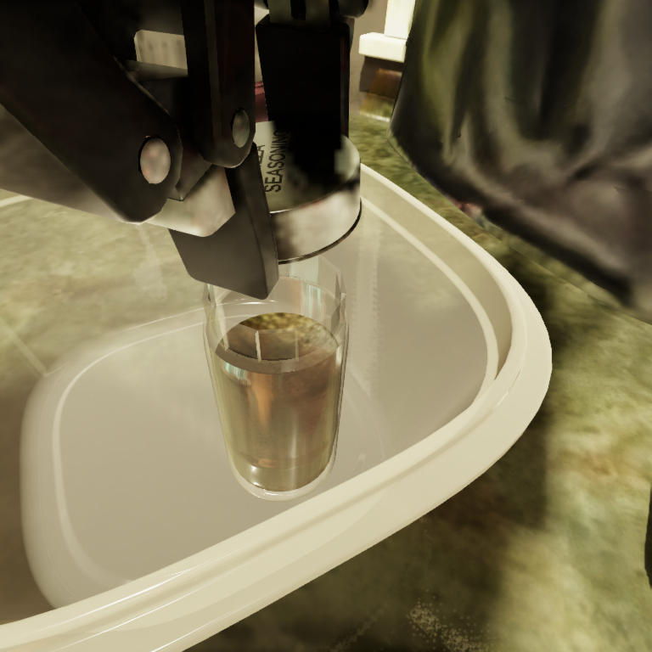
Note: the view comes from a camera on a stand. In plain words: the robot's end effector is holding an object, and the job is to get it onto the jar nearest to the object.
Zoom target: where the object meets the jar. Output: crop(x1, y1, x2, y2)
crop(160, 70, 480, 390)
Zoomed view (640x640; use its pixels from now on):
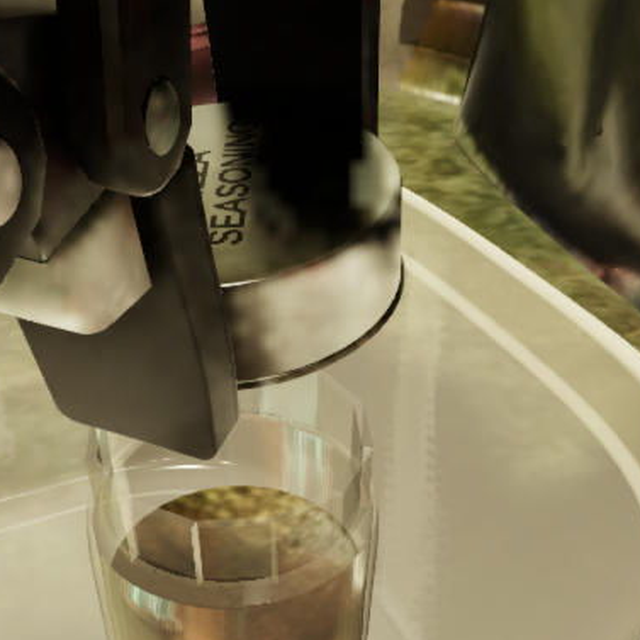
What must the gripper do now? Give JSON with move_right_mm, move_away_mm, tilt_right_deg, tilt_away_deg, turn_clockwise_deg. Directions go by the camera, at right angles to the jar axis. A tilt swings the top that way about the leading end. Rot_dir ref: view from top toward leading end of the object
{"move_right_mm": -1.5, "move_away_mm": -14.2, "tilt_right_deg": 7, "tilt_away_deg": 7, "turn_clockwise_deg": 0}
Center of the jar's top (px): (231, 428)
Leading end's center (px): (236, 282)
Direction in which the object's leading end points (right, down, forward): [0.06, 0.64, 0.77]
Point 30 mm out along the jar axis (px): (221, 206)
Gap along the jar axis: 13.5 mm
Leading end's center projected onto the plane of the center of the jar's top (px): (239, 368)
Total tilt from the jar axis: 10°
